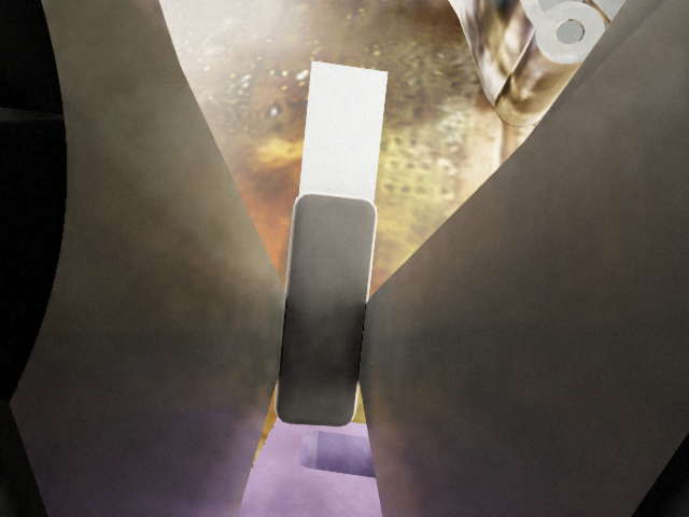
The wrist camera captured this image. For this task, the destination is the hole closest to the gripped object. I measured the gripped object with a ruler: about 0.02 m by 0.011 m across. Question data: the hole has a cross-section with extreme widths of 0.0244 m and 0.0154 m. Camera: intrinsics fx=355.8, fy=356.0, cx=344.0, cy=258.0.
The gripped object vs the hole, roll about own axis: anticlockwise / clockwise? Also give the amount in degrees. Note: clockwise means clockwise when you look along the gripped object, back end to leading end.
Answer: Anticlockwise, 10 degrees
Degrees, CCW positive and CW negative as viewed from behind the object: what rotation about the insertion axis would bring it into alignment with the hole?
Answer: -10°
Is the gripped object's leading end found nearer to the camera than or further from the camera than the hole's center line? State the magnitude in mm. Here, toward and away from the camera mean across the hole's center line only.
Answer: 0 mm
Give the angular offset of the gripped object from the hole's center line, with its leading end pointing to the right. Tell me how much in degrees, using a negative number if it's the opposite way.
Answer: -1
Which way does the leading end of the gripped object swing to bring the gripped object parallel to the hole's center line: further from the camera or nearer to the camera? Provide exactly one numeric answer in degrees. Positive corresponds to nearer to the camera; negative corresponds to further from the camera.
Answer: -3
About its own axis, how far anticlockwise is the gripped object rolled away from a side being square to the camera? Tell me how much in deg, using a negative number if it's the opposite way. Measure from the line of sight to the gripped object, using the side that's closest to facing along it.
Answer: 3
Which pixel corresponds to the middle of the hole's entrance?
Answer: (346, 452)
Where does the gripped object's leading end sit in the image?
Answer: (314, 419)
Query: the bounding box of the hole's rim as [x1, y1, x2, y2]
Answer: [296, 431, 395, 478]
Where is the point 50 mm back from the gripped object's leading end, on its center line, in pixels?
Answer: (334, 220)
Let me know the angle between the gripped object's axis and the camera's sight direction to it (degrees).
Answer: 62 degrees
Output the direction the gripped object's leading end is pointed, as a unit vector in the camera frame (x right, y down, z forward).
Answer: [-0.10, 0.99, 0.06]
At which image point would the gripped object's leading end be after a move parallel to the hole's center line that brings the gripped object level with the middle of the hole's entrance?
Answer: (311, 450)
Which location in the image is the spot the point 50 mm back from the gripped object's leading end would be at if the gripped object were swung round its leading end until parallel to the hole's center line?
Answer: (330, 219)
